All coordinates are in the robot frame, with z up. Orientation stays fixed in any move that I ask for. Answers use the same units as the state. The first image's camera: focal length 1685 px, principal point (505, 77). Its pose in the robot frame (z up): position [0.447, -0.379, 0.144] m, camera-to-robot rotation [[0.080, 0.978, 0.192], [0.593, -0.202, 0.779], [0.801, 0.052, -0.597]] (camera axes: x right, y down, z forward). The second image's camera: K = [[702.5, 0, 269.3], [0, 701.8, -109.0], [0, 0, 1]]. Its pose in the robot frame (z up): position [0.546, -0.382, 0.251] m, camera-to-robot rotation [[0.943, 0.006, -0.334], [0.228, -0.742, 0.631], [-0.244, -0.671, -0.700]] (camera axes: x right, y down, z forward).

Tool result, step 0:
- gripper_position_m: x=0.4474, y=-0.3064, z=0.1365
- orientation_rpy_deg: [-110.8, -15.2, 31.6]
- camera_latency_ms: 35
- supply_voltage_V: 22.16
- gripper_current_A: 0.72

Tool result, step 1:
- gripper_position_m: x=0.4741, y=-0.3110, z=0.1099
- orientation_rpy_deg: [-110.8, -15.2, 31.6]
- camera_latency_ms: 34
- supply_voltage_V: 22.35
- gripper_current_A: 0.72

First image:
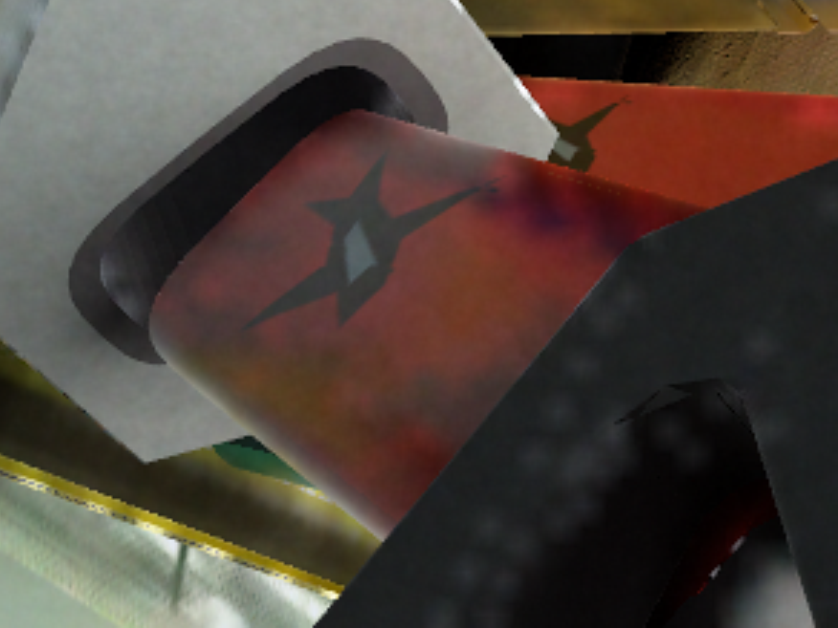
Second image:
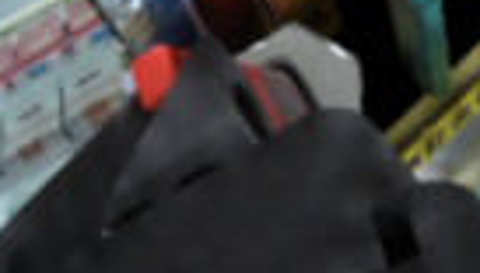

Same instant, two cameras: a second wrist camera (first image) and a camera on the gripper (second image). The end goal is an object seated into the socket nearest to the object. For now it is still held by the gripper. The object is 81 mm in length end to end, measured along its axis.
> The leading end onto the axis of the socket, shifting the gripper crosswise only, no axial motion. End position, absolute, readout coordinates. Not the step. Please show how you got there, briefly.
Now at x=0.4741, y=-0.3110, z=0.1099
Move by x=0.0000, y=0.0002, z=0.0001
x: 0.4741 + 0.0000 = 0.4741
y: -0.3110 + 0.0002 = -0.3108
z: 0.1099 + 0.0001 = 0.1100
=> x=0.4741, y=-0.3108, z=0.1100
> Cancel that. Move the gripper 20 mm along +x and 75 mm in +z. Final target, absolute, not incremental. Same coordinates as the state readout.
x=0.4941, y=-0.3110, z=0.1849
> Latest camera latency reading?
34 ms
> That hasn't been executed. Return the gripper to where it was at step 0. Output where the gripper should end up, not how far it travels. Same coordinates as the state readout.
x=0.4474, y=-0.3064, z=0.1365
